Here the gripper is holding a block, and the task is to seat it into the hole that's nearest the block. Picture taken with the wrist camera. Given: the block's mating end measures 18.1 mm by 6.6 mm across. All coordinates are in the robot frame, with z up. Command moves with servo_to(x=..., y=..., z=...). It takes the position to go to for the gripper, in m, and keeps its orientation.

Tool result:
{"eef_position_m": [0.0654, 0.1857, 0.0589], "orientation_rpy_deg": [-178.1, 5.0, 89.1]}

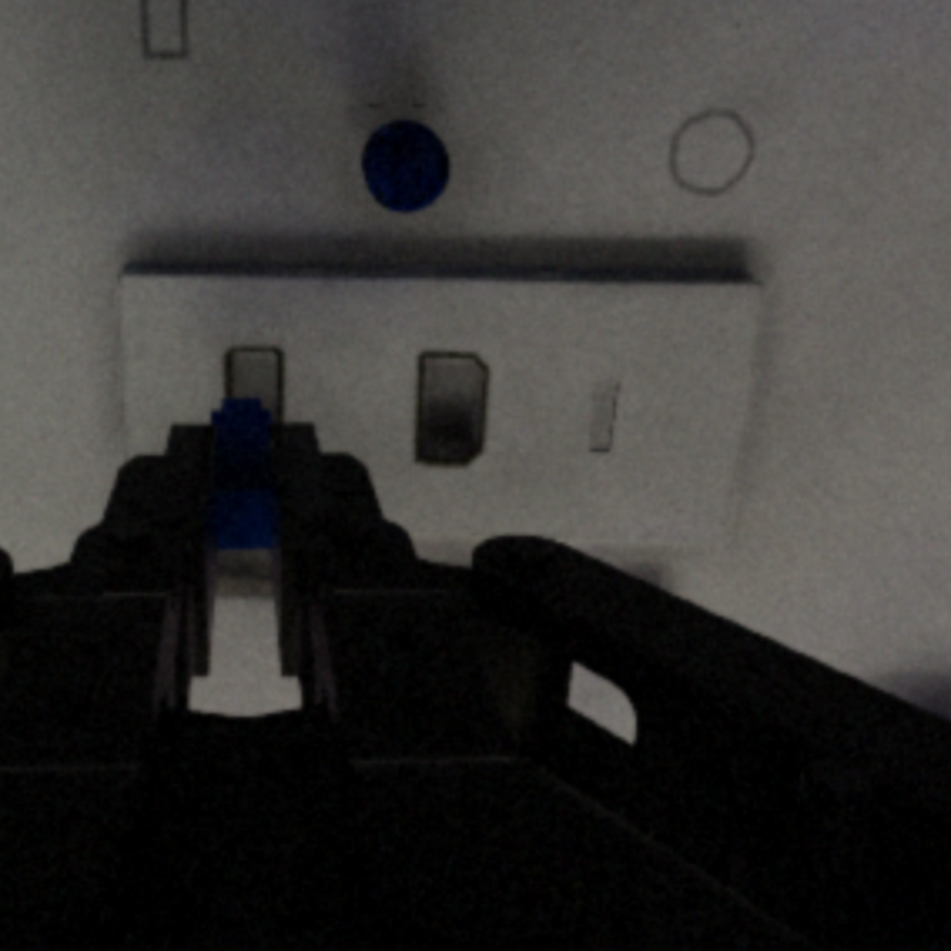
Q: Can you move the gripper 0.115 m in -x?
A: servo_to(x=-0.0496, y=0.1857, z=0.0589)
